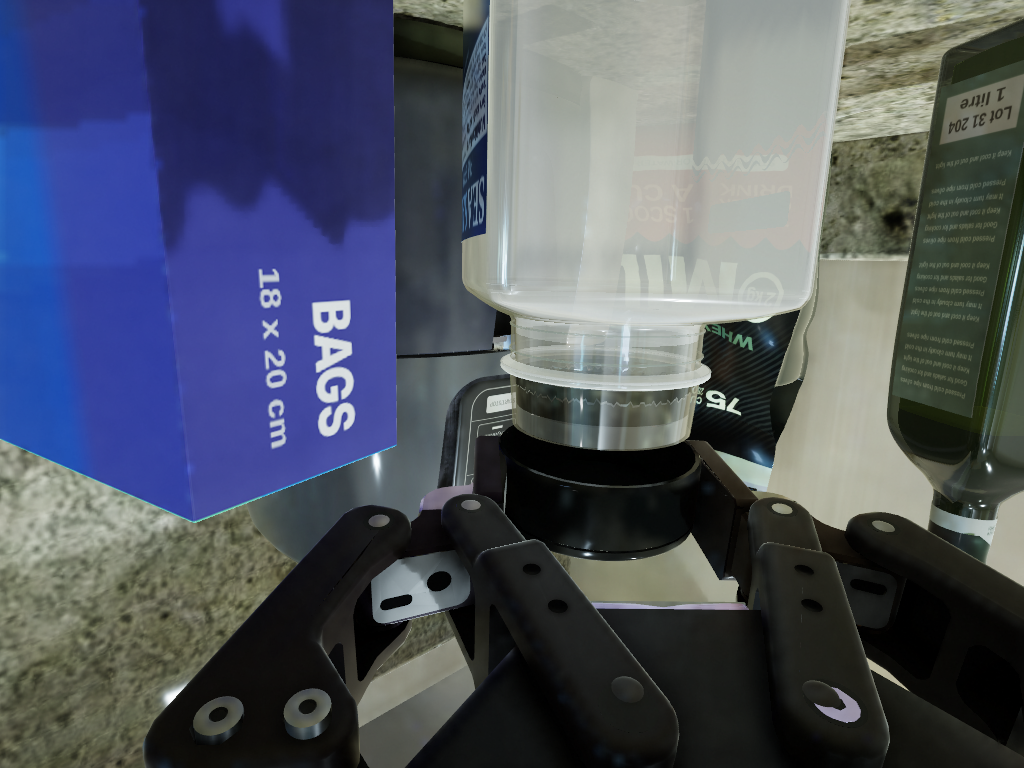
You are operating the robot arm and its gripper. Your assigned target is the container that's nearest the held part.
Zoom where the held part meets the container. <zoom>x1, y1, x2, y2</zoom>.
<zoom>450, 340, 760, 650</zoom>
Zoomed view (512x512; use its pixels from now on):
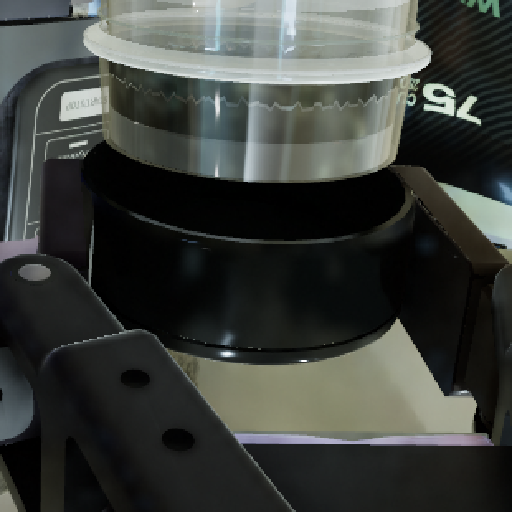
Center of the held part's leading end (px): (243, 173)
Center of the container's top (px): (247, 137)
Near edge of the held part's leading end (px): (238, 243)
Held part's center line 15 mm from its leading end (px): (236, 256)
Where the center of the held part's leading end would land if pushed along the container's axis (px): (245, 143)

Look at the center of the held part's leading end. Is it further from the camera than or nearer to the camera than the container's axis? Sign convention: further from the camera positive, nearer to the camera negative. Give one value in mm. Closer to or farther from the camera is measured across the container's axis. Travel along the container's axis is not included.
-3.9

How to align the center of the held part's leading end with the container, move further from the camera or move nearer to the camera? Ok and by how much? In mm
Further, 3.9 mm

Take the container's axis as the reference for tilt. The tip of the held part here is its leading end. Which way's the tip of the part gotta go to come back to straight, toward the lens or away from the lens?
Away

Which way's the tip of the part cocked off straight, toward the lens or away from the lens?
Toward
